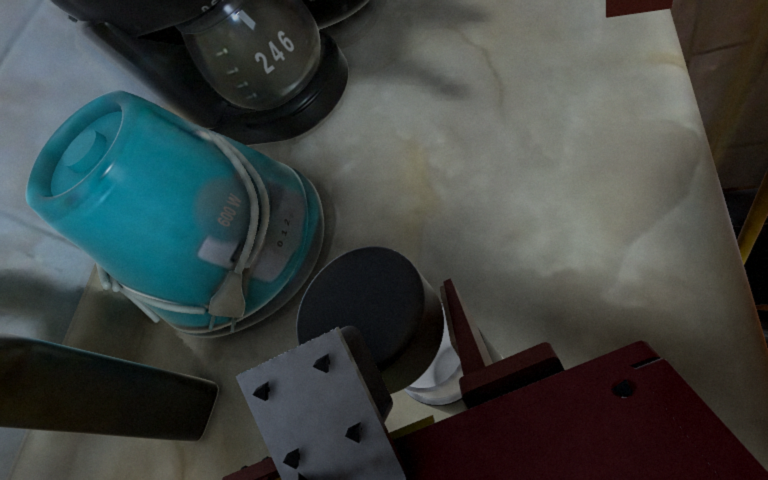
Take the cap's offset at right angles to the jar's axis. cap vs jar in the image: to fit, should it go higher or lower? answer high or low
high

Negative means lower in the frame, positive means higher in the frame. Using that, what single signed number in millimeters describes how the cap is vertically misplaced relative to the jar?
-2 mm

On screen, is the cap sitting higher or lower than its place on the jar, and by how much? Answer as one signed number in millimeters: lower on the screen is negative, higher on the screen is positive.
-2 mm

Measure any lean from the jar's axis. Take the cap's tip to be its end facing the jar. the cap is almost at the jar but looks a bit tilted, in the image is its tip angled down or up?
its tip is angled down.

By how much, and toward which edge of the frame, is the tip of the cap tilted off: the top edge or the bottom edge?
5° toward the bottom edge

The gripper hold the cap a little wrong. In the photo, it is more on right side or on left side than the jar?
Left side

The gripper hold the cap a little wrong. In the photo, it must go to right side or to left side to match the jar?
Right side

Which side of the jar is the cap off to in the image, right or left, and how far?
Left, 4 mm
